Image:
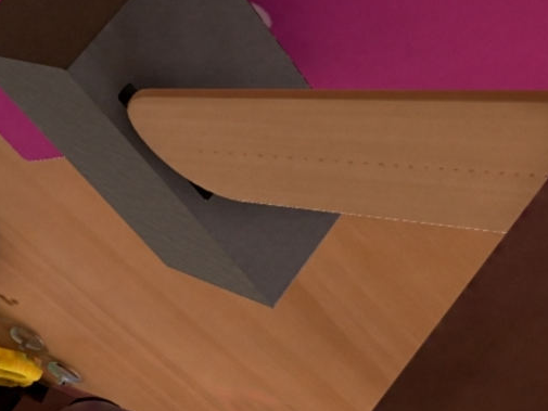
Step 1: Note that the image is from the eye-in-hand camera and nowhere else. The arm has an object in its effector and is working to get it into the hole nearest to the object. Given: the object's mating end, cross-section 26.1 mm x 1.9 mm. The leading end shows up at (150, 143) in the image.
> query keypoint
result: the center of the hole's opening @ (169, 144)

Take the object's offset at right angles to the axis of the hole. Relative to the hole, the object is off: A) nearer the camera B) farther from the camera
A
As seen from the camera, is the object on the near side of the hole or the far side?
near
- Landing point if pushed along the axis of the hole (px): (146, 141)
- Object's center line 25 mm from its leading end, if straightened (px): (243, 167)
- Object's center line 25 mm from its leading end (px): (245, 150)
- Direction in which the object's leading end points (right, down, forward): [-0.63, -0.03, 0.77]
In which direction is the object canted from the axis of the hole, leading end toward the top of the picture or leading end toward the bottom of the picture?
Down
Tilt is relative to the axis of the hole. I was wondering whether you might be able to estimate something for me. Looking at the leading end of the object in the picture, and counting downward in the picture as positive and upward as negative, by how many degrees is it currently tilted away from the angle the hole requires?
+6°
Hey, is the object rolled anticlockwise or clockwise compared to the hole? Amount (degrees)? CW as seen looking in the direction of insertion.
0°
